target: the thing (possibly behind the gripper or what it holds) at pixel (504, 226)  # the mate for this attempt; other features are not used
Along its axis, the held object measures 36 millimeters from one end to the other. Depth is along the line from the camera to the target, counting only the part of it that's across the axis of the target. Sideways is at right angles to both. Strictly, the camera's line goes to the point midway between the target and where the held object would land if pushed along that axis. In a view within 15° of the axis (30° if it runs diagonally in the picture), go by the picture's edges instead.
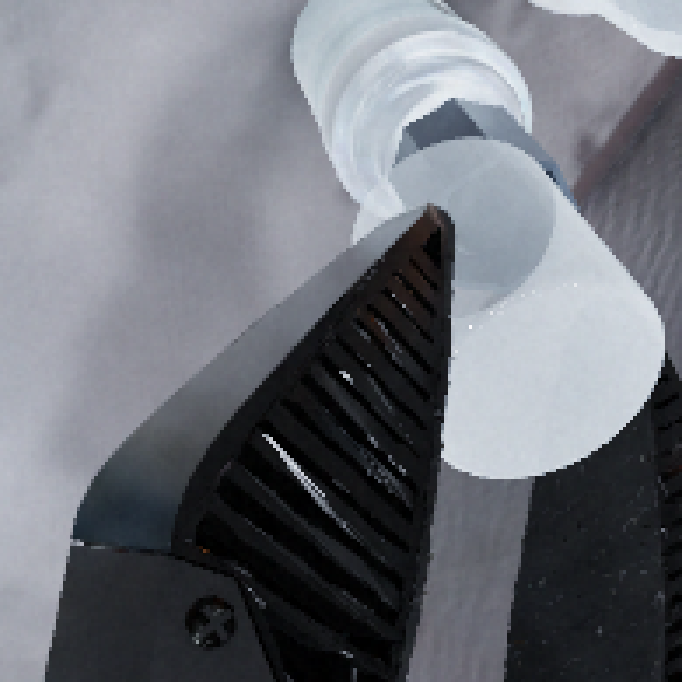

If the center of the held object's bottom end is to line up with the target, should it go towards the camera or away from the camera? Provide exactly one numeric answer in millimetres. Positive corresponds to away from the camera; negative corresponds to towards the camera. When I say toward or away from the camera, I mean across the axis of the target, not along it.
11
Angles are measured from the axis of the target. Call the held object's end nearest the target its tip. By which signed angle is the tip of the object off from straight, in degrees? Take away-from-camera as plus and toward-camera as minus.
-2°
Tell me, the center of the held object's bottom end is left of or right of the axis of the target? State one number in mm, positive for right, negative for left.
-7
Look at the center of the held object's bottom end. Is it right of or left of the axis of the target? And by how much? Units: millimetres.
7 mm left
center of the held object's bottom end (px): [456, 234]
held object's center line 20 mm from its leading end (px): [504, 313]
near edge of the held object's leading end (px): [403, 160]
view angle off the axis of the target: 36°
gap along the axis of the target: 10 mm
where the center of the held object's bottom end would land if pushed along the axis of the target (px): [437, 205]
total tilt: 3°
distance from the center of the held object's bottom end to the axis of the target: 13 mm
